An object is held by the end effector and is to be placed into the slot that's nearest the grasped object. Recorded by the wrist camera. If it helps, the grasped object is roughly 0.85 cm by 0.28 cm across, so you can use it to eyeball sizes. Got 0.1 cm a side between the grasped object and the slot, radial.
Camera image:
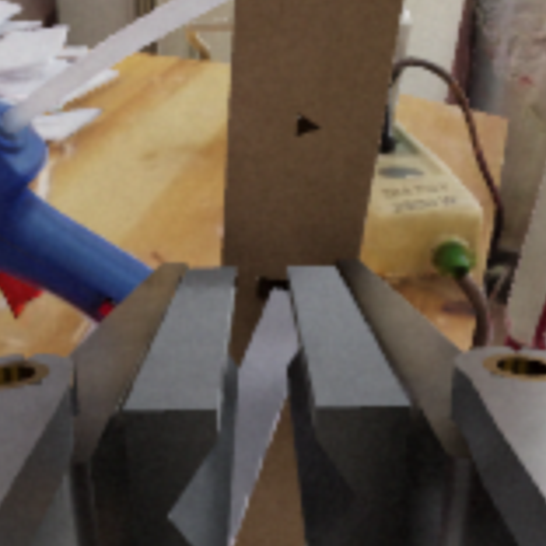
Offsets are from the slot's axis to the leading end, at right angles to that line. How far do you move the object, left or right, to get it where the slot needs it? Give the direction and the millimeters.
2 mm left
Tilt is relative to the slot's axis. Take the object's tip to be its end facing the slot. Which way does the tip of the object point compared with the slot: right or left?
Right
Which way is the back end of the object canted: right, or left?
It's canted left.
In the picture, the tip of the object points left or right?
right
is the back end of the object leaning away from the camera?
yes
